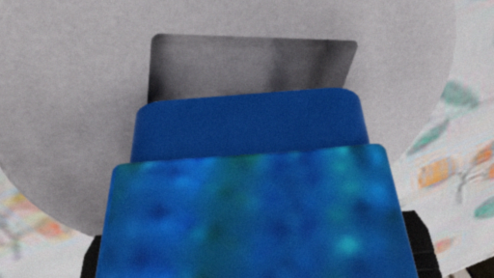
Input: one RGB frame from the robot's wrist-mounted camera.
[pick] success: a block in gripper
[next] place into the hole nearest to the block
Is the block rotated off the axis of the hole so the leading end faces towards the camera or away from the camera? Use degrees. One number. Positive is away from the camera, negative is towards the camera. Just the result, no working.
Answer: -11

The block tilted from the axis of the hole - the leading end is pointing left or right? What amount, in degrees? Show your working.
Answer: Leading end at (253, 151)
30 mm back along its center line: (259, 252)
If it were straight, that would be at (283, 237)
The difference has a component of 28.3 px left
At about 3.93 px/mm, that's 28.3 / 3.93 = 7.2 mm
Its back end leans asin(7.2 / 30) = 14° that way, so its leading end points right
=> 14 degrees right

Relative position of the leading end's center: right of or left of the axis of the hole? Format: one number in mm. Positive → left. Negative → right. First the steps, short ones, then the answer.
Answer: Leading end at (253, 151), hole at (245, 120)
Gap along the axis ≈ 12.6 mm
Pushed straight in, it lands at (244, 123)
Its miss has a component of 2.0 px left
Scale that way ≈ 3.14 px/mm
Offset = 2.0 / 3.14 = 0.6 mm
=> 0.6

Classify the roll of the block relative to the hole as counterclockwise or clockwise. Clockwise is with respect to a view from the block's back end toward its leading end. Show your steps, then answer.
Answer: Across its leading end, its midline runs from (156, 158) to (351, 143)
Matched to the hole, that would run from (153, 143) to (343, 158)
So it's rolled about 17° counterclockwise
=> Counterclockwise

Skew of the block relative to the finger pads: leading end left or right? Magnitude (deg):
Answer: 0 degrees

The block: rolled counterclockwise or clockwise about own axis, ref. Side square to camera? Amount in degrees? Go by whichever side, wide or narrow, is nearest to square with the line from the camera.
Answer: 3 degrees counterclockwise

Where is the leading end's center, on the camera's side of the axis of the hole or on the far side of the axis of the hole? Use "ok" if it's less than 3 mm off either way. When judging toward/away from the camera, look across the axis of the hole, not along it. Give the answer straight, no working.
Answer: ok

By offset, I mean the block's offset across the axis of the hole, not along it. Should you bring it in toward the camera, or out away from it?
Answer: In toward the camera
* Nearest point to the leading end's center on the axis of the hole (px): (254, 148)
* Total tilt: 17 degrees
